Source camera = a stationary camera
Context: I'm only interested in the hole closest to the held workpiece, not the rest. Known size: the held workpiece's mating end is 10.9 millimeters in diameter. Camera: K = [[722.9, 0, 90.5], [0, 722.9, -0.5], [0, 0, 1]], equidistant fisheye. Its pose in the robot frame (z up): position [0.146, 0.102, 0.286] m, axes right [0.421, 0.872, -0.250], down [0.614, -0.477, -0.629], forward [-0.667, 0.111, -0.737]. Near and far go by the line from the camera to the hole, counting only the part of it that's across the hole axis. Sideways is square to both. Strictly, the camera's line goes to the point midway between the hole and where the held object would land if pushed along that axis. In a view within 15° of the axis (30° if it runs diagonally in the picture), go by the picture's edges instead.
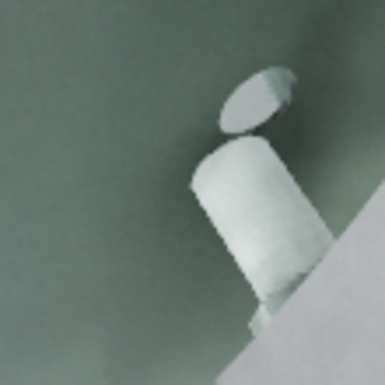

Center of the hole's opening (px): [258, 103]
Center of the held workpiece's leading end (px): [227, 161]
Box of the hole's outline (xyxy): [219, 67, 296, 137]
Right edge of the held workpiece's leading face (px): [263, 136]
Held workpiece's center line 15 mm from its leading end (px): [290, 258]
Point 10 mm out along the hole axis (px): [304, 158]
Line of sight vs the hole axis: 57°
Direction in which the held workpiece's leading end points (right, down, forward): [-0.41, -0.66, 0.63]
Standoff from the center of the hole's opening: 2.0 mm
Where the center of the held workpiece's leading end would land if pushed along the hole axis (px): [219, 150]
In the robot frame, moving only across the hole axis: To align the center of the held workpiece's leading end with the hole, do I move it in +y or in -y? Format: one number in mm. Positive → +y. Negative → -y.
6.6
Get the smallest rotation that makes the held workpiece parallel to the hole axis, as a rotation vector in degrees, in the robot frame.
[0, -9, 1]
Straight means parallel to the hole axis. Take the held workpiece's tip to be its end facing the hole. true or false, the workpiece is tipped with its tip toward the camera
true
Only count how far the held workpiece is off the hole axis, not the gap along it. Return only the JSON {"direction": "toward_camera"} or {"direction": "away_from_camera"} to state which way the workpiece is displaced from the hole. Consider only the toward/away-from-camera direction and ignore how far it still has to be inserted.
{"direction": "away_from_camera"}
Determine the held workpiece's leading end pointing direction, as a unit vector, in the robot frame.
[-1.00, 0.02, 0.05]
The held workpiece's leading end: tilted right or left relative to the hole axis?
Right
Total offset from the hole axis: 8.1 mm
